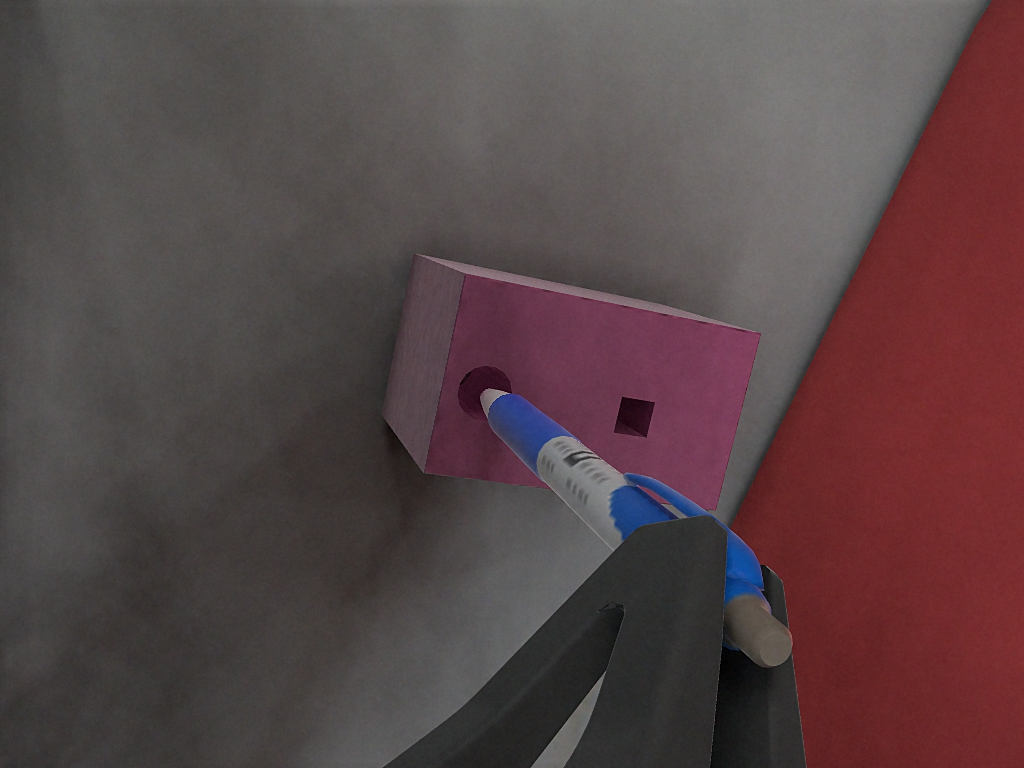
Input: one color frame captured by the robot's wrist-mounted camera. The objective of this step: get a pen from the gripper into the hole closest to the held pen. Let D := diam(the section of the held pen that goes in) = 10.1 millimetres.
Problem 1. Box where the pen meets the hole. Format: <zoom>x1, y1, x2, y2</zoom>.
<zoom>430, 320, 560, 450</zoom>
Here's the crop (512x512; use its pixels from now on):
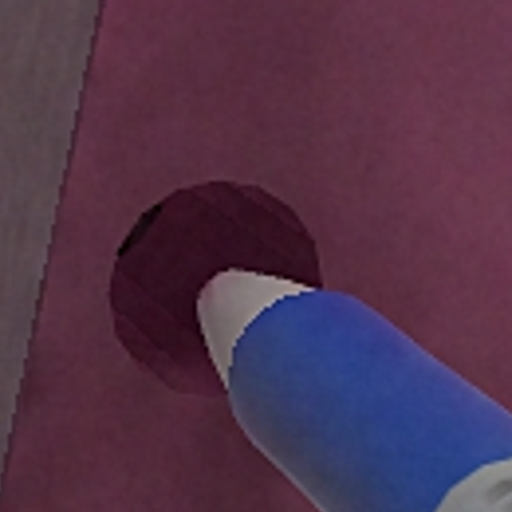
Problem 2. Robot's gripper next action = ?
Tilt the pen's rear end 3° right, pivoting on its leading end. Then guide it straight in.
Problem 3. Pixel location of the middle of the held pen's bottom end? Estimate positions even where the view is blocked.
(230, 303)
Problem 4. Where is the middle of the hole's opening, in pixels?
(216, 289)
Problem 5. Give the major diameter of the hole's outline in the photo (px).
223 px
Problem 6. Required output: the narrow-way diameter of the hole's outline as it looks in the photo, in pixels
205 px
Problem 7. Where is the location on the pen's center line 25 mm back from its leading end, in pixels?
(331, 390)
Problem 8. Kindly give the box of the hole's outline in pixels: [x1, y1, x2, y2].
[108, 179, 322, 397]
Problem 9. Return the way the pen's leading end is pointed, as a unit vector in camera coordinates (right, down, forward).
[-0.25, -0.18, 0.95]
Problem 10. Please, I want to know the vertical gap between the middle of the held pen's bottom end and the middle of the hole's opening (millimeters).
3.5 mm
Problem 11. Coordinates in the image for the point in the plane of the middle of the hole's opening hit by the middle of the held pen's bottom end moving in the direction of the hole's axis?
(215, 291)
